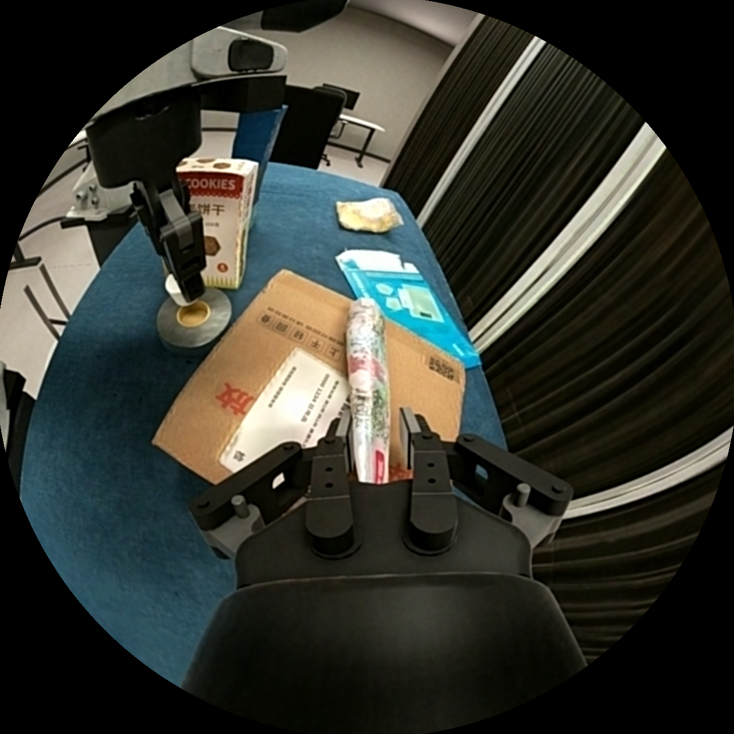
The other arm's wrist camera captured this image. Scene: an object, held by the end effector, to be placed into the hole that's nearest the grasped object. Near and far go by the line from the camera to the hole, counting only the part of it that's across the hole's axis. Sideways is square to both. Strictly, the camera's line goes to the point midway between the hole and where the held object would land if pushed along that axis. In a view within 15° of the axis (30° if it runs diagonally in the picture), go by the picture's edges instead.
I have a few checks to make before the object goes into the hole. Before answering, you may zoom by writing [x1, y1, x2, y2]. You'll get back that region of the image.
[150, 260, 250, 360]
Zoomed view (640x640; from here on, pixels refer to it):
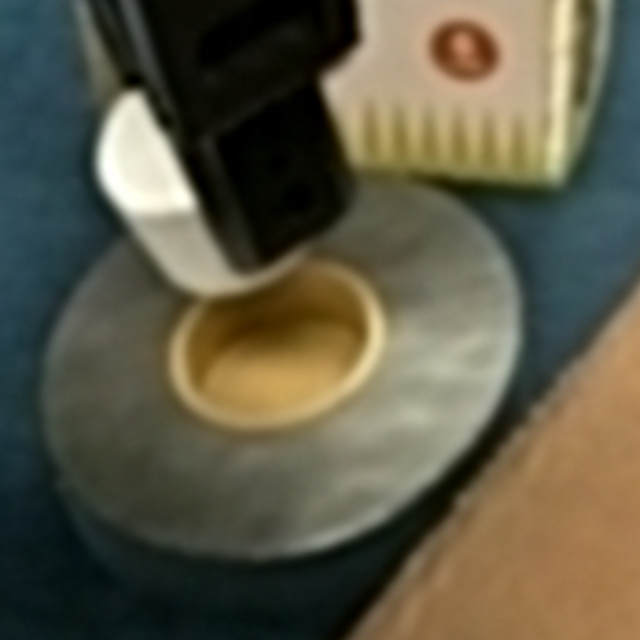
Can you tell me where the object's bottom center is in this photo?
(245, 214)
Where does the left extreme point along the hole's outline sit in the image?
(181, 369)
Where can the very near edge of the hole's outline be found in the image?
(293, 414)
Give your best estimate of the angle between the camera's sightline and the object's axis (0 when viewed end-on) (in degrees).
45
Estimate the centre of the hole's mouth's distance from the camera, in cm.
29.2 cm
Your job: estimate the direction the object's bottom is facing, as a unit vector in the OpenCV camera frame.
[-0.23, 0.36, 0.90]
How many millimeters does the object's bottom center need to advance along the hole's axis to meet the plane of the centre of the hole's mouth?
27.1 mm
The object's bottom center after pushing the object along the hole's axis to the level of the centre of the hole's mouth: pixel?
(269, 330)
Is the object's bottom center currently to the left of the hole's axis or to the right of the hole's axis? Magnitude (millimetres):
0.7 mm left
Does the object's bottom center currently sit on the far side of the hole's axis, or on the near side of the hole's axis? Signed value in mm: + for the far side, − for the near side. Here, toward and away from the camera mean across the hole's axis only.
+2.4
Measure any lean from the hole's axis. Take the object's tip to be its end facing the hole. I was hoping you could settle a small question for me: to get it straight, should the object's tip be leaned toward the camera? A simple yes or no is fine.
Yes
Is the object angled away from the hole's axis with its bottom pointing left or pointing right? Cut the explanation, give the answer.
Right
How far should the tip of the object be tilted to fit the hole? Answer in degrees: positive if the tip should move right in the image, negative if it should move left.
-12°
